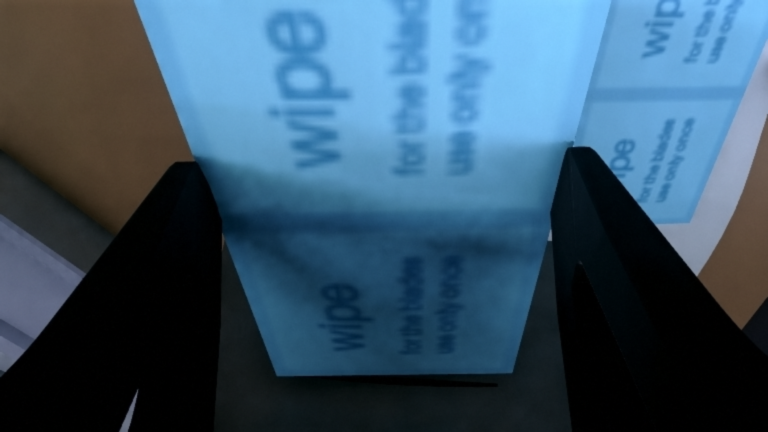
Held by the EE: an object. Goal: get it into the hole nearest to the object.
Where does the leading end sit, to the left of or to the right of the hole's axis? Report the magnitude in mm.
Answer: 0.8 mm right

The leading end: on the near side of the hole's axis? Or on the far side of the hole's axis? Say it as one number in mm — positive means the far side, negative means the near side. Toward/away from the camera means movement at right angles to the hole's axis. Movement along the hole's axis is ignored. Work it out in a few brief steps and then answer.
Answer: Leading end at (393, 374), hole at (388, 380)
Gap along the axis ≈ 7.6 mm
Pushed straight in, it lands at (388, 388)
Its miss has a component of 7.4 px to the near side
Scale that way ≈ 4.07 px/mm
Offset = 7.4 / 4.07 = 1.8 mm
=> -1.8
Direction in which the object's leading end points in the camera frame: [0.04, 0.64, 0.77]
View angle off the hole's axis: 26°
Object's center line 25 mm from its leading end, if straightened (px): (413, 315)
